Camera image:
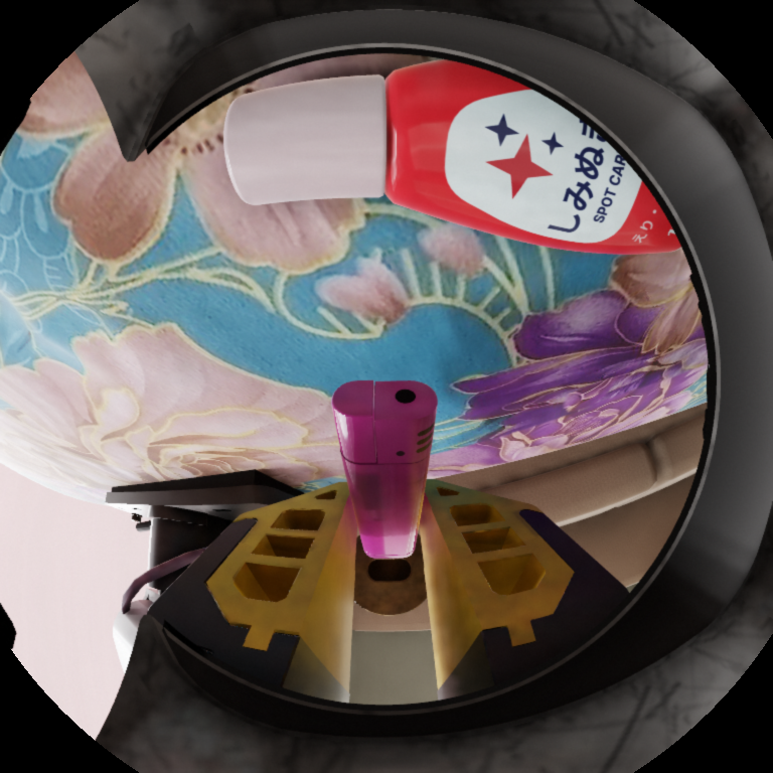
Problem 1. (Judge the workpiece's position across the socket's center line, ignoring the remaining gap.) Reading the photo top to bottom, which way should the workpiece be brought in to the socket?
Toward the bottom
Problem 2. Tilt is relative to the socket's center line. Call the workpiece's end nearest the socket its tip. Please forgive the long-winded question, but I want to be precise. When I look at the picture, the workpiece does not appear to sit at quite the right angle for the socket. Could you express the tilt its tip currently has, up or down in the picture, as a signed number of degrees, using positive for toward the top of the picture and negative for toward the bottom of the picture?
-16°
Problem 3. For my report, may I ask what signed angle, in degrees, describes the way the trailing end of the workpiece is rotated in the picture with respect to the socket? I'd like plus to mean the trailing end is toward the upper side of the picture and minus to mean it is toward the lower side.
+16°
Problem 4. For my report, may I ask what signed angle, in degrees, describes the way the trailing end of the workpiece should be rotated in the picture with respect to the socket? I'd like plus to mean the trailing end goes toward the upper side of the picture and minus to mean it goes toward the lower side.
-16°
